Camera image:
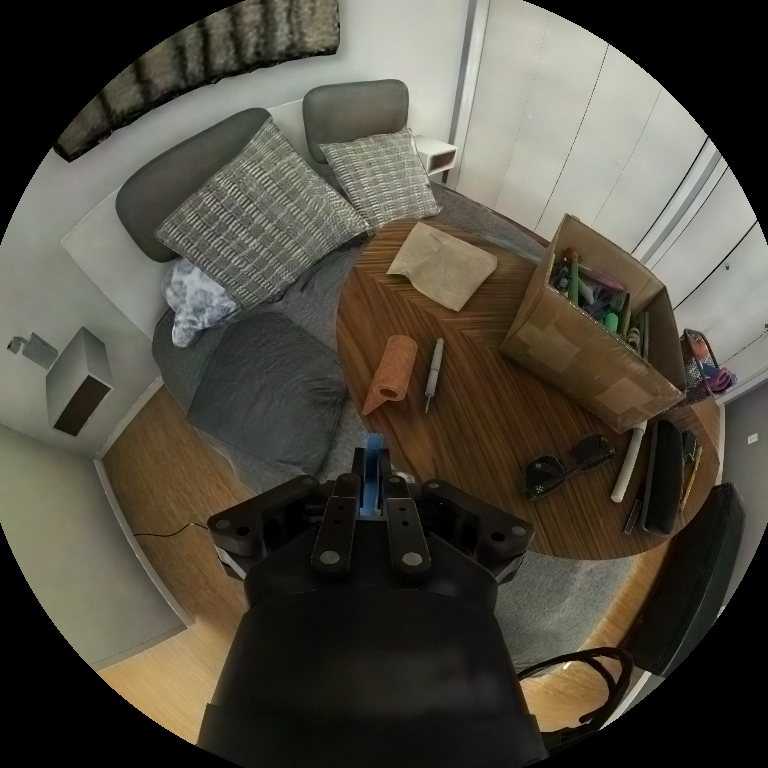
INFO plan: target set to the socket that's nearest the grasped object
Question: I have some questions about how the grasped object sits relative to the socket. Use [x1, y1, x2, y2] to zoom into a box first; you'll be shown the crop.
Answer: [290, 380, 460, 550]
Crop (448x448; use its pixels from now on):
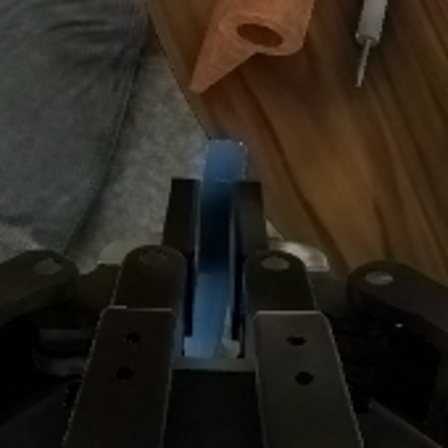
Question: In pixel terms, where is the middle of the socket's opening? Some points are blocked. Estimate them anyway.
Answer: (259, 35)
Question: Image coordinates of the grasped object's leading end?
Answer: (227, 144)
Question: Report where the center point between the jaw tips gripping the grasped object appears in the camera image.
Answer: (215, 216)
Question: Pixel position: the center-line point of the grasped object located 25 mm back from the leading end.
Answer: (215, 241)
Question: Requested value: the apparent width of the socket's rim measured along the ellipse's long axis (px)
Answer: 49
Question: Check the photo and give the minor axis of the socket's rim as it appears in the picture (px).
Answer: 20
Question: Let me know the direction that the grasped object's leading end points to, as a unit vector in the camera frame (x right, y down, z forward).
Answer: [0.11, -0.92, 0.38]
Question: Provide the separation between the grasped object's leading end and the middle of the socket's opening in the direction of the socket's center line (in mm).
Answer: 31.9
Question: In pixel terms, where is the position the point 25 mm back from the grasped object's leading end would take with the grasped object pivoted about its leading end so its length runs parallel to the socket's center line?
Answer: (199, 237)
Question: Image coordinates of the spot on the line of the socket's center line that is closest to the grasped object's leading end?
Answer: (227, 144)
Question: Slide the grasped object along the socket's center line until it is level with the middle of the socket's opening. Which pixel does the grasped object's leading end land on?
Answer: (259, 35)
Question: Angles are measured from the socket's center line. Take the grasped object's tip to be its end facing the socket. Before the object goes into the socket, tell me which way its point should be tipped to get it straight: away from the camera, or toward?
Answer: Away
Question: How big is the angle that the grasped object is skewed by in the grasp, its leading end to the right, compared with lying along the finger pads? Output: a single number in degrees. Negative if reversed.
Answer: 5
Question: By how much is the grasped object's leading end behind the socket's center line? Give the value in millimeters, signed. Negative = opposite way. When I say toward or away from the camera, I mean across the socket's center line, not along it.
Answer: 0.0
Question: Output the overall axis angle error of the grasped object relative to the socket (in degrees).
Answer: 10
